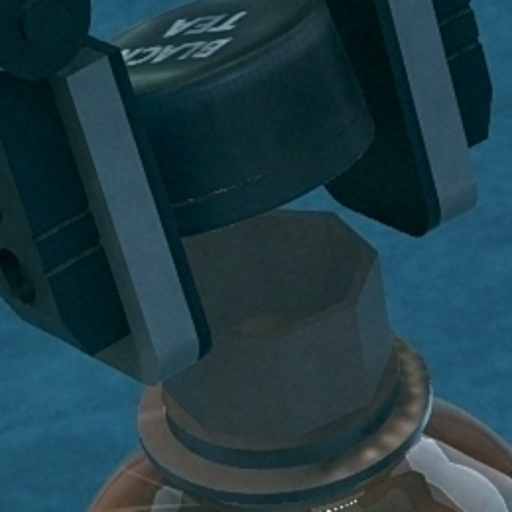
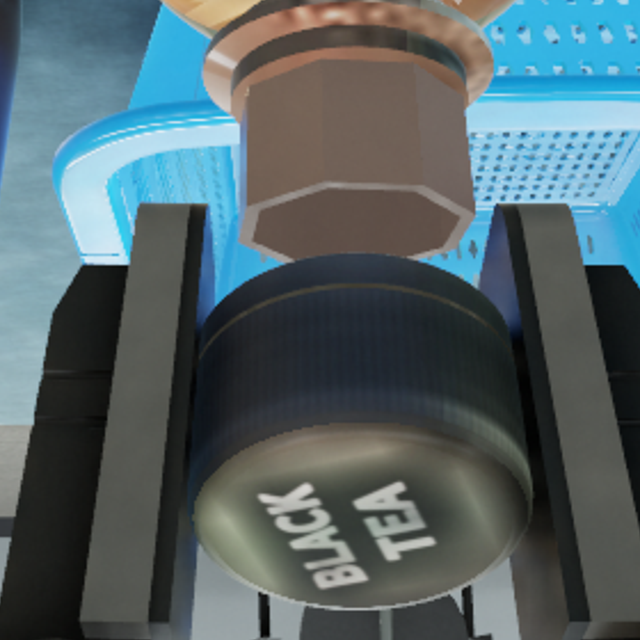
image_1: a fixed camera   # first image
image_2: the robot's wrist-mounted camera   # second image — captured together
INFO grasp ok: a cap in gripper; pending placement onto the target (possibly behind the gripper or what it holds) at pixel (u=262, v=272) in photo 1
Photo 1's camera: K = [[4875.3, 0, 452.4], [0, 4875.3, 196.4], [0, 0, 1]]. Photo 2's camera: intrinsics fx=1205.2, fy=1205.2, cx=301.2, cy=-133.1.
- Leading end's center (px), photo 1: [241, 178]
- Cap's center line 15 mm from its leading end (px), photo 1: [191, 48]
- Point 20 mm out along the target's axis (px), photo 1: [237, 117]
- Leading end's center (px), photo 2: [353, 357]
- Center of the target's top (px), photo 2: [354, 229]
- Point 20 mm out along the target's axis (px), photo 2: [363, 443]
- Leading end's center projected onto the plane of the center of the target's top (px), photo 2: [348, 228]
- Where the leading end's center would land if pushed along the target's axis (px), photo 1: [257, 274]
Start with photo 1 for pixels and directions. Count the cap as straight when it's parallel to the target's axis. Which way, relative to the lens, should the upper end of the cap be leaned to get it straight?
Toward the lens
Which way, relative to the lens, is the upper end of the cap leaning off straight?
Away from the lens
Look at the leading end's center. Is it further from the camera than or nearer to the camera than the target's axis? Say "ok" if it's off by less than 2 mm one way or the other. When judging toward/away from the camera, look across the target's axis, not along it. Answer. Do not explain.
ok
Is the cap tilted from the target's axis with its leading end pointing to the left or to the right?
Right
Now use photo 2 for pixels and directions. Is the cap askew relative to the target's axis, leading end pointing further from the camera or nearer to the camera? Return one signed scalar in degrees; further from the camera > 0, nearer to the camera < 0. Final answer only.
20
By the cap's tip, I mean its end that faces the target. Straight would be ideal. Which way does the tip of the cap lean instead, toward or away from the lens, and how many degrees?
Away from the lens, 20°
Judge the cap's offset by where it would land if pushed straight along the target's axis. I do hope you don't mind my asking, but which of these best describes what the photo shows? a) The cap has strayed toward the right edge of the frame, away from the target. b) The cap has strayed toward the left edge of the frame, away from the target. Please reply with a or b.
b
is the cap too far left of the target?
yes
